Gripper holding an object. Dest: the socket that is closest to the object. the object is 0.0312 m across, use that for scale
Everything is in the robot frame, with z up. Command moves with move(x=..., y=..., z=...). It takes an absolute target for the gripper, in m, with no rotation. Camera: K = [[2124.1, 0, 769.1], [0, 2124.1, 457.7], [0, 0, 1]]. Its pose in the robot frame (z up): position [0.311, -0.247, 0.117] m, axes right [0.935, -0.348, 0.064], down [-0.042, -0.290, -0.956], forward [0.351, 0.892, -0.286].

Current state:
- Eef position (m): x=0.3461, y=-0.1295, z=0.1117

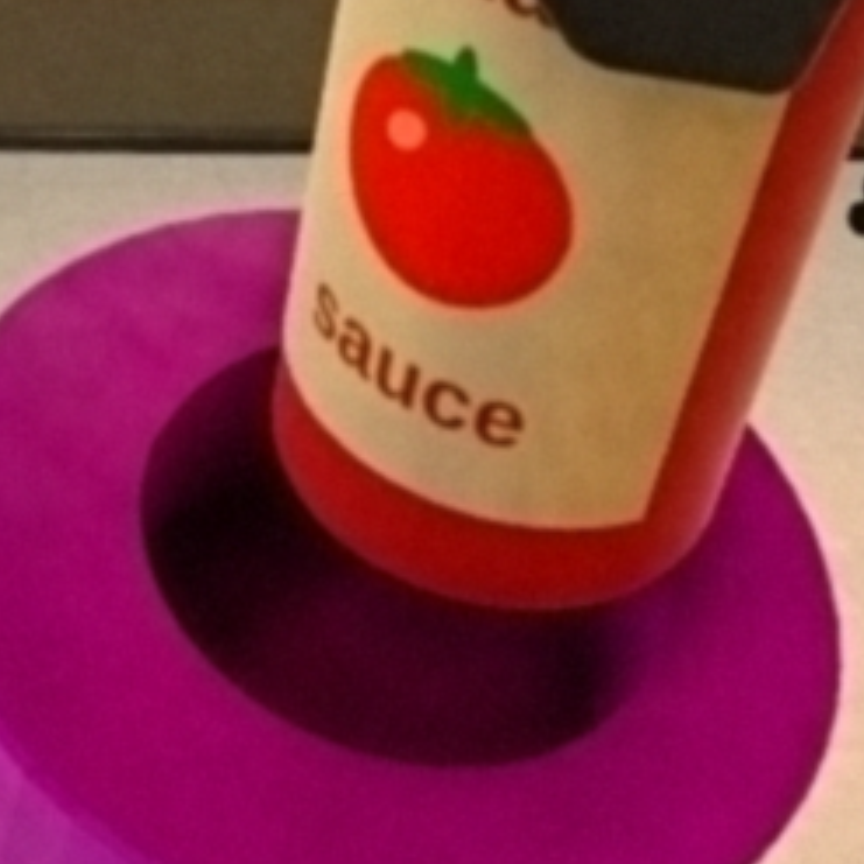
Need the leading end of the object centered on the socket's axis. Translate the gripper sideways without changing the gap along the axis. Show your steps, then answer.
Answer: Now at x=0.3461, y=-0.1295, z=0.1117
Move by x=-0.0059, y=-0.0053, z=-0.0025
x: 0.3461 - 0.0059 = 0.3402
y: -0.1295 - 0.0053 = -0.1348
z: 0.1117 - 0.0025 = 0.1092
=> move(x=0.3402, y=-0.1348, z=0.1092)
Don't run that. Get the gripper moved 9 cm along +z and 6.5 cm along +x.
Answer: move(x=0.4111, y=-0.1295, z=0.2017)
